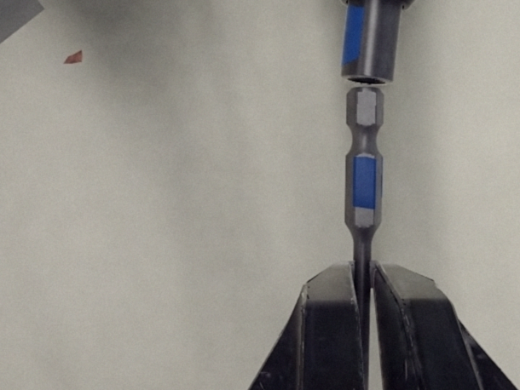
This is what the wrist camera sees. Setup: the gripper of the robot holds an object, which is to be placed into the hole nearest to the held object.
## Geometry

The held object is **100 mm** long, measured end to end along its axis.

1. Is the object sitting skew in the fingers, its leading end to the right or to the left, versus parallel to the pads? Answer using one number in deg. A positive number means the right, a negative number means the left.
1

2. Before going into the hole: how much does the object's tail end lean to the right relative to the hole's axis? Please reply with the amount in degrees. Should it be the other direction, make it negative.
5

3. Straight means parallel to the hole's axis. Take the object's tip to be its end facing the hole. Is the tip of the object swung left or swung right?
It's swung left.

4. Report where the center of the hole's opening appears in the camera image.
(366,81)

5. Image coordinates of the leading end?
(365,88)

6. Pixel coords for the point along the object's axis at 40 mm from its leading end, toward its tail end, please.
(361,297)

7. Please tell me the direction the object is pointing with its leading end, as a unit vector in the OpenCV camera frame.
[0.01, -1.00, -0.07]

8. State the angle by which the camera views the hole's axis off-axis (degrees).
83°

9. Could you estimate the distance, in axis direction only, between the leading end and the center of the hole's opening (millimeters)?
2 mm

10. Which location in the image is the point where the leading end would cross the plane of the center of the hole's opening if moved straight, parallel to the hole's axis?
(366,79)

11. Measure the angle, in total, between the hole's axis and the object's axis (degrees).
5°
